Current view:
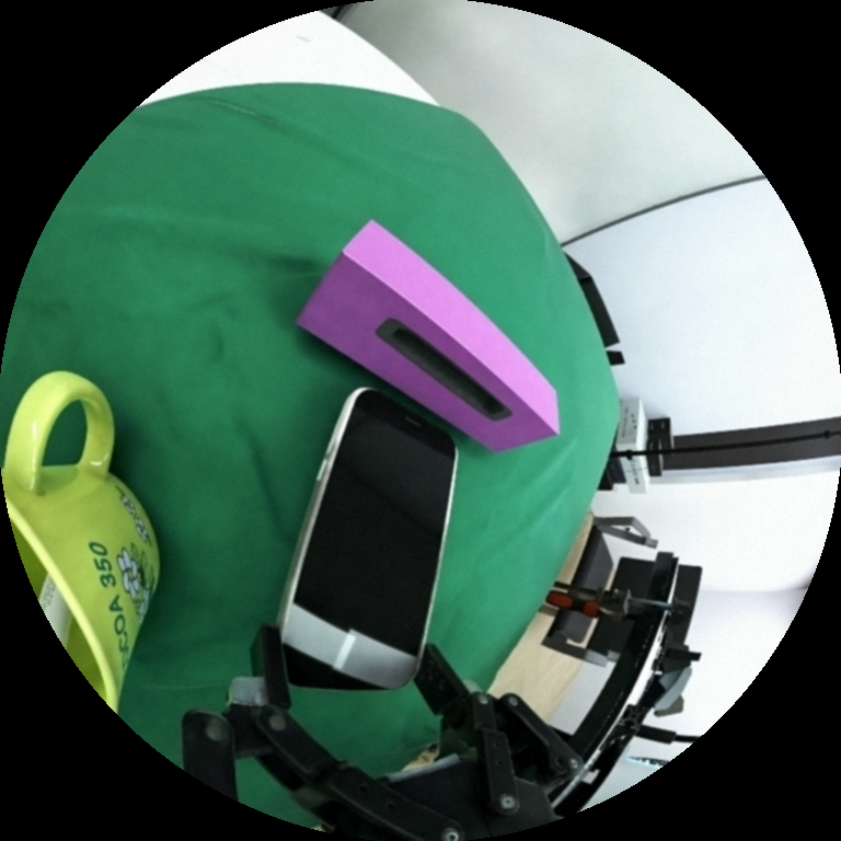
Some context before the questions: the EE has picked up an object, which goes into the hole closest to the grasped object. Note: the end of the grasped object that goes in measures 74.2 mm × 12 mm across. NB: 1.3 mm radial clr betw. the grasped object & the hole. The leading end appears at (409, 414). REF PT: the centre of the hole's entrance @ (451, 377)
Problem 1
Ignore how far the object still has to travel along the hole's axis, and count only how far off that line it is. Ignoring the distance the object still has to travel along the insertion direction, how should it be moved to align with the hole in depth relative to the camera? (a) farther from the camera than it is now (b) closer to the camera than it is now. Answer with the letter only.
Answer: b

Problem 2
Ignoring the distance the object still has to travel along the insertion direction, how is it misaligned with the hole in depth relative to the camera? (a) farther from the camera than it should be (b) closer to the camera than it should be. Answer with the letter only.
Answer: a

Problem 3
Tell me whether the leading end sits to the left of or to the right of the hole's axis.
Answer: left

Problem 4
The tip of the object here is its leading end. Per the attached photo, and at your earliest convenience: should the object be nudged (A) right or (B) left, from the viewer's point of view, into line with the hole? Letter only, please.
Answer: A

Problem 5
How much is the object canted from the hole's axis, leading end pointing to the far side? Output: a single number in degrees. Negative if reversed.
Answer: 0

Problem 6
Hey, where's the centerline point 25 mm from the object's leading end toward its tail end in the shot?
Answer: (399, 453)

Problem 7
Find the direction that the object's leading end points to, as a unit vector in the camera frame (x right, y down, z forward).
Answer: [0.19, -0.84, 0.52]

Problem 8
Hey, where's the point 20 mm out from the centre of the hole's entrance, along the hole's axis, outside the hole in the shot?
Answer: (446, 409)

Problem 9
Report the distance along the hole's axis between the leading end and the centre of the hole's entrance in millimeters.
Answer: 9.8 mm

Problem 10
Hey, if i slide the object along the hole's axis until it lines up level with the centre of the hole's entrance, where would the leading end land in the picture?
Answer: (413, 400)
